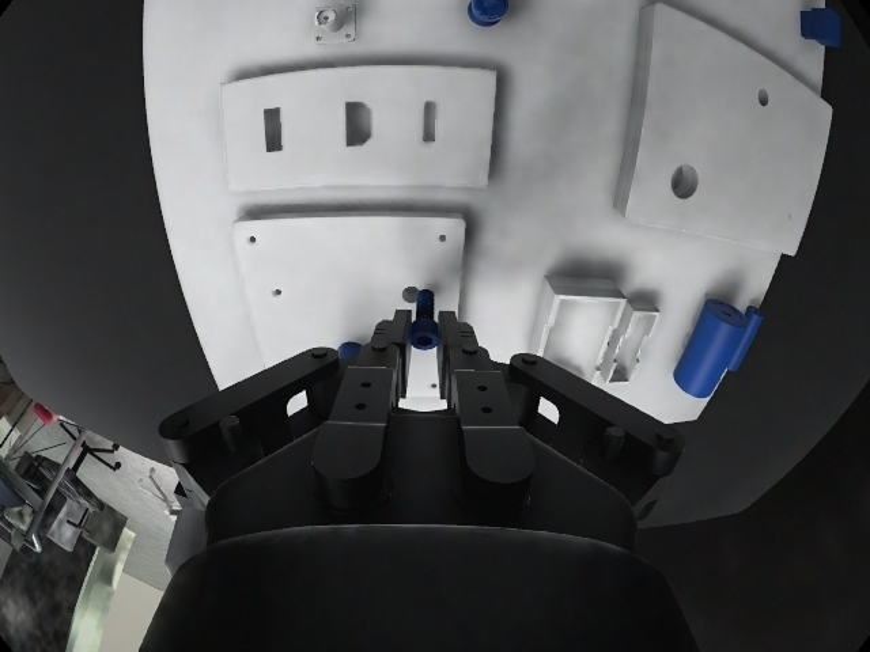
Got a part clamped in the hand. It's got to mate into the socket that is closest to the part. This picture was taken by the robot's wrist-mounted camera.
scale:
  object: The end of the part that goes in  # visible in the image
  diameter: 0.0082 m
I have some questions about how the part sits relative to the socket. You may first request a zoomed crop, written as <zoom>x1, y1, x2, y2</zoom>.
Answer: <zoom>360, 250, 500, 390</zoom>
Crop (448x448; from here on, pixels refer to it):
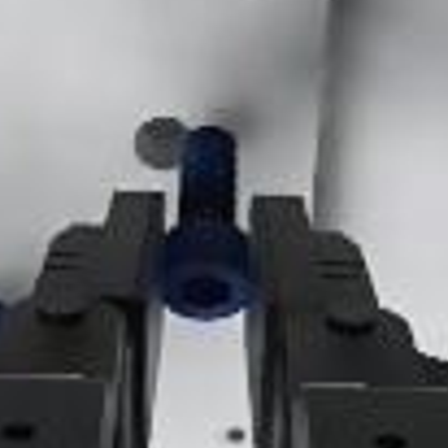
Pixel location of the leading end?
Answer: (209, 143)
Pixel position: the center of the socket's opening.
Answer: (164, 144)
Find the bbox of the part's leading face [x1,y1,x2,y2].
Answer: [181, 123, 237, 163]
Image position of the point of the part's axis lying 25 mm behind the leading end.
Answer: (205, 273)
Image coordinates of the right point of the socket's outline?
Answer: (194, 145)
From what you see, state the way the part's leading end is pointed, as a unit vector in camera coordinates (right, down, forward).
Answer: [0.00, -0.76, 0.65]
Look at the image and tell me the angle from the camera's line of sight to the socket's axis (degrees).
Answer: 30.0°
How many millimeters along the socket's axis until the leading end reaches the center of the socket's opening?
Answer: 2 mm
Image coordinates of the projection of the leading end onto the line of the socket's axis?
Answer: (163, 152)
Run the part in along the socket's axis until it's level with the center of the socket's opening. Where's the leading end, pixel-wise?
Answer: (209, 135)
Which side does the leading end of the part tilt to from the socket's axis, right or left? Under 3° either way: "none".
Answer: none
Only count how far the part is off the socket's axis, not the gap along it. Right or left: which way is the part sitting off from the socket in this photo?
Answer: right
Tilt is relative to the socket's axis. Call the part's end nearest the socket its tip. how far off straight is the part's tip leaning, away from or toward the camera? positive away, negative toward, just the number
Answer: -14.6°
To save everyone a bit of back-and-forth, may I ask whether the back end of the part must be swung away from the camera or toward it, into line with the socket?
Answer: Toward
